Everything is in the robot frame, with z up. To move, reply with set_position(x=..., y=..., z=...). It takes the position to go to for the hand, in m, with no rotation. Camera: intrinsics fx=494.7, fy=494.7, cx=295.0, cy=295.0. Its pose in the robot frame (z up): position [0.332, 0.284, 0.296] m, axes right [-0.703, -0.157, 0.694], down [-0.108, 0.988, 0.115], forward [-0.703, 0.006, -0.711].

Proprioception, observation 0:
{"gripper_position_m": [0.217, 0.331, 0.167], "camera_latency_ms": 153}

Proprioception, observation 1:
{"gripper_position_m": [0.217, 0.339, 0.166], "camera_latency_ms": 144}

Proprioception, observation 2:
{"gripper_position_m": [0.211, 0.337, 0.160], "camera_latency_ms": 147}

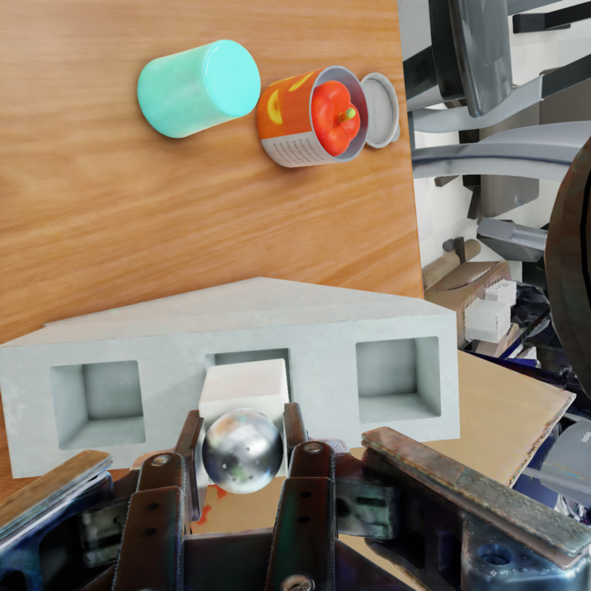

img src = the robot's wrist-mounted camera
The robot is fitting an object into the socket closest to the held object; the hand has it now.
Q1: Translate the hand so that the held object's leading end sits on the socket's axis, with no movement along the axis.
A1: set_position(x=0.211, y=0.335, z=0.160)

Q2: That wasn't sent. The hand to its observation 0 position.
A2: set_position(x=0.217, y=0.331, z=0.167)
